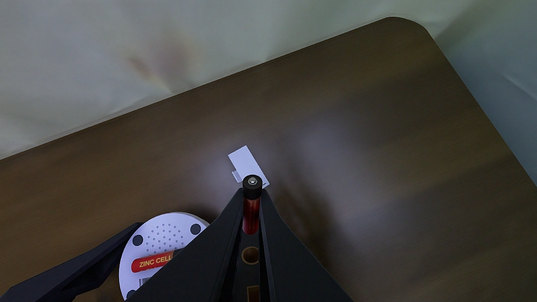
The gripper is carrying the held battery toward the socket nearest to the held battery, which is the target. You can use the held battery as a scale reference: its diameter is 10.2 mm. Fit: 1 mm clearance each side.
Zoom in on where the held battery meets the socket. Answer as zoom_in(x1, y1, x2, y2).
zoom_in(180, 162, 320, 302)
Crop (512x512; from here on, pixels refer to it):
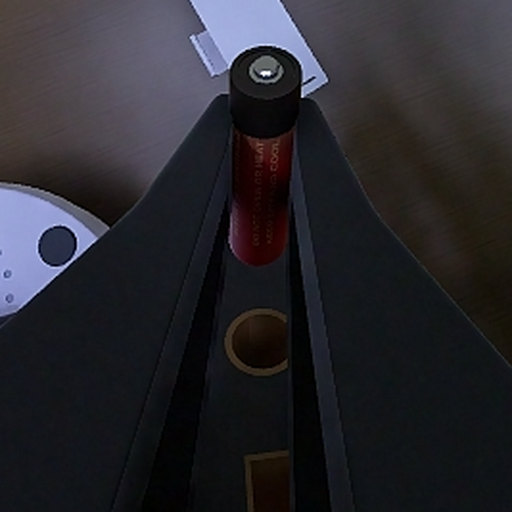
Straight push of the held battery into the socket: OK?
Not yet. Tilt the held battery's tail end 15° to the far side, pivoting on its leading end. Move the held battery 0.21 cm right and 0.30 cm to the far side. Then slide it straight in.
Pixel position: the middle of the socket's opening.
(262, 340)
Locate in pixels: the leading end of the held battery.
(258, 239)
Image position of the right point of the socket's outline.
(293, 341)
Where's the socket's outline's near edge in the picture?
(260, 369)
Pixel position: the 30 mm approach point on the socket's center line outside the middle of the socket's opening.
(271, 220)
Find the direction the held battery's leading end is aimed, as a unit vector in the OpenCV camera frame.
[-0.08, 0.79, 0.61]
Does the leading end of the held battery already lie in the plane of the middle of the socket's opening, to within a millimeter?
no
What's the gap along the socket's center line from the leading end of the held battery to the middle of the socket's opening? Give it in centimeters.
2.83 cm
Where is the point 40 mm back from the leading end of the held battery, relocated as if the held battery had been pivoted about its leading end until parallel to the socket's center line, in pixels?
(271, 40)
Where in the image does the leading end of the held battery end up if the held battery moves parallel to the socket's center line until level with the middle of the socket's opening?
(250, 353)
